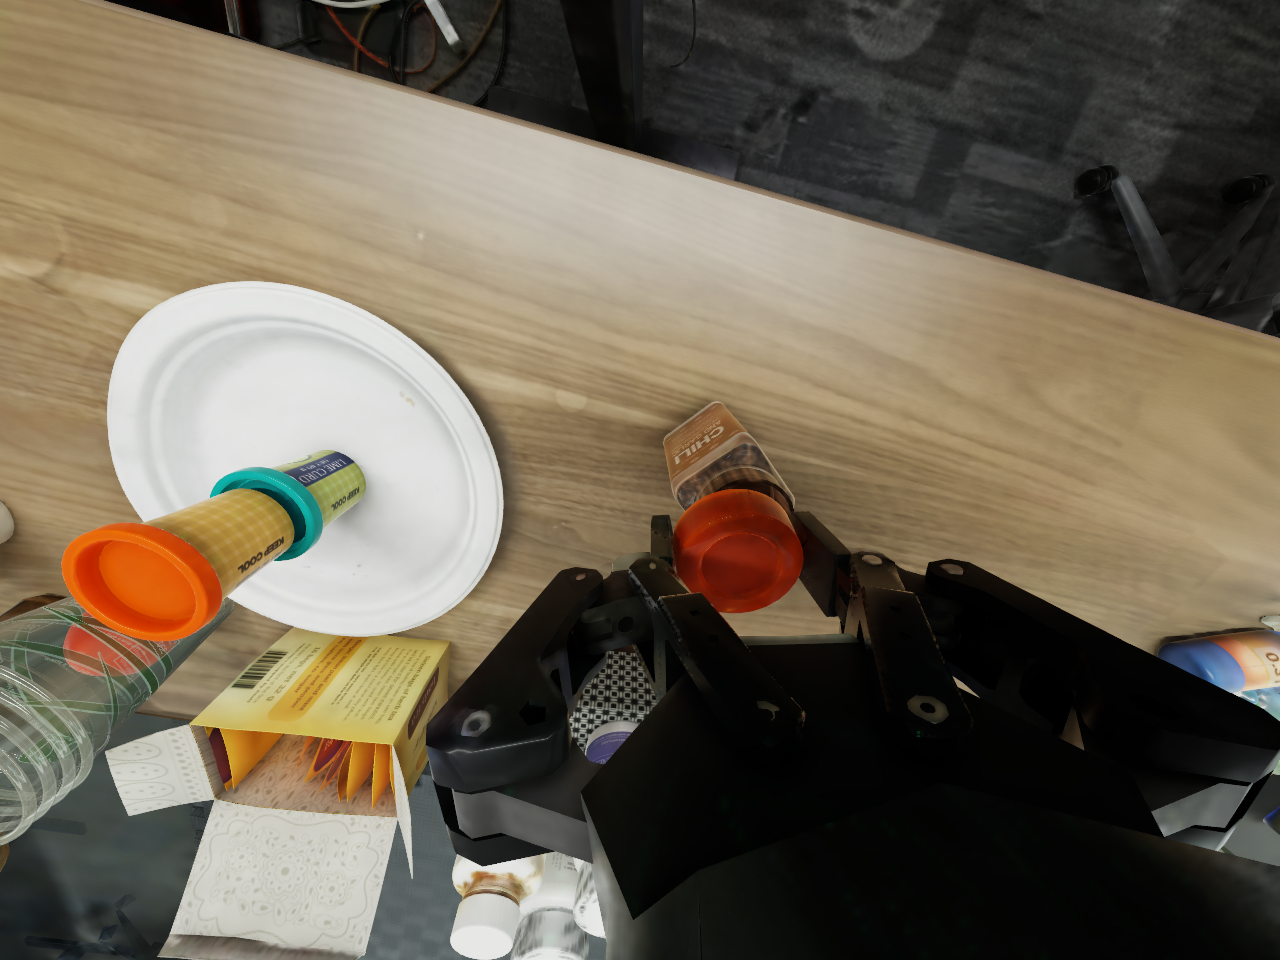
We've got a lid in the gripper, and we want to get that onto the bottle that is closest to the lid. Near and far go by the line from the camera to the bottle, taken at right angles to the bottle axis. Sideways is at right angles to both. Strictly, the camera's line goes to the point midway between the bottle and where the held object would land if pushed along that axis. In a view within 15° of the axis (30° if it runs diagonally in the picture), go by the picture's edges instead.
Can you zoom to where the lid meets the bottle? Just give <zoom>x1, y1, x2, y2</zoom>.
<zoom>620, 420, 830, 630</zoom>
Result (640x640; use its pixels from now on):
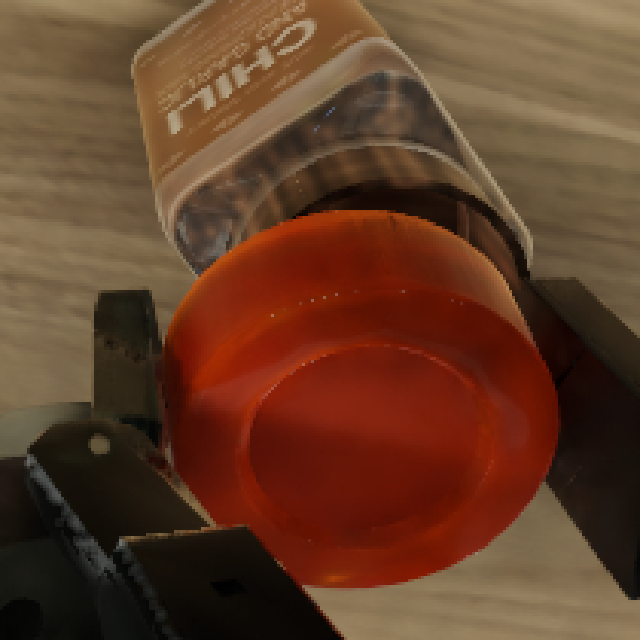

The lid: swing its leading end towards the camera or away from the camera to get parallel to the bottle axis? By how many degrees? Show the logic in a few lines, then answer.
If it were straight, the lid would be seen about 32° from end-on
It's seen about 37° from end-on
Its back end leans 37 - 32 = 5° away from the camera, so its leading end points towards the camera
Final answer: away, 5°
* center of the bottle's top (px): [386, 311]
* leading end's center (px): [339, 365]
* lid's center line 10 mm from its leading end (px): [354, 416]
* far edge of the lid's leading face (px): [400, 491]
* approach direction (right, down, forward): [0.00, -0.36, 0.93]
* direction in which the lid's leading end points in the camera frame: [0.01, -0.46, 0.89]
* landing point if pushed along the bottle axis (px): [326, 334]
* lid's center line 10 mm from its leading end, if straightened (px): [357, 408]
